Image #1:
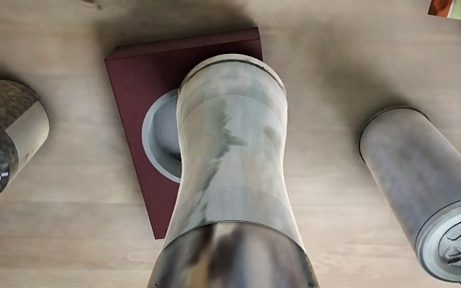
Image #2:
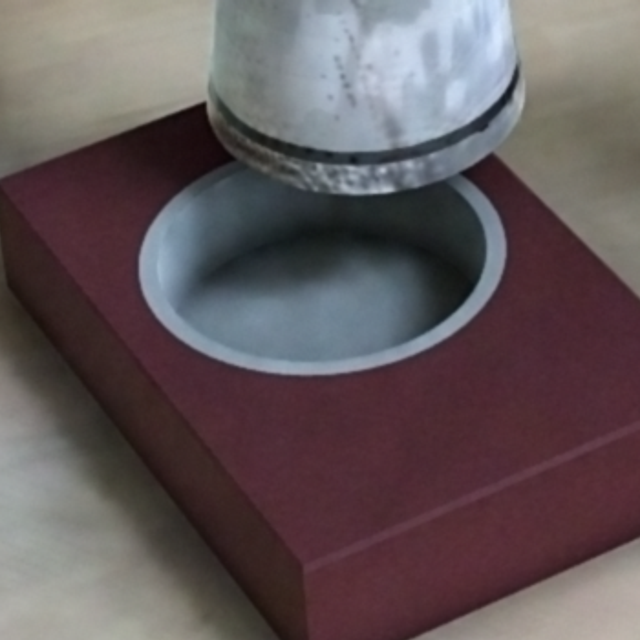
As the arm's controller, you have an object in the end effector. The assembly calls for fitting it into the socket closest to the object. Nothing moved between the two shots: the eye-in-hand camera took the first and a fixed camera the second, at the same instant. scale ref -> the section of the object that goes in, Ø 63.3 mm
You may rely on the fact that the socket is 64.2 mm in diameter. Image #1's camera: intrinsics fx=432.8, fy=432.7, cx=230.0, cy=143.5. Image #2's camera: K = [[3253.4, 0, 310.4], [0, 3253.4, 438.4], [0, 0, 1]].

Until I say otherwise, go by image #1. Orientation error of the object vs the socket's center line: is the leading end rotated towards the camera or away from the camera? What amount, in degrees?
Towards, 1°

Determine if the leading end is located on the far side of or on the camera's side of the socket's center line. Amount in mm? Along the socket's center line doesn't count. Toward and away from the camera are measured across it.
Camera's side, 28.8 mm

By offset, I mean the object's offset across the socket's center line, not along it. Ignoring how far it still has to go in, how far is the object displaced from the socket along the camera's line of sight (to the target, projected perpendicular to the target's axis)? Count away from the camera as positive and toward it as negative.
-28.8 mm

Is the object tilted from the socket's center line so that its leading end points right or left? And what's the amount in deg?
0°
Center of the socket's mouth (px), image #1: (199, 139)
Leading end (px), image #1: (232, 107)
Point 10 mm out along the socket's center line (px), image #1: (198, 146)
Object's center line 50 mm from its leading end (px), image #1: (232, 151)
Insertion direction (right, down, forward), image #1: [0.00, -0.47, 0.88]
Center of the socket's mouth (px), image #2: (322, 253)
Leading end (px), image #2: (365, 96)
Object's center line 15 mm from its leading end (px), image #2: (362, 35)
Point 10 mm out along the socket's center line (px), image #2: (318, 213)
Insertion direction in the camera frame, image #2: [0.07, 0.74, 0.67]
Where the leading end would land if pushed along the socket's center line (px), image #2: (369, 149)
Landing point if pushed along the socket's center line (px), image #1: (232, 98)

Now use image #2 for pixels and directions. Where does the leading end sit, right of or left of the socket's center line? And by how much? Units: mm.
Right, 10.9 mm

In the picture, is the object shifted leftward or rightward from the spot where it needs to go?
It's shifted rightward.
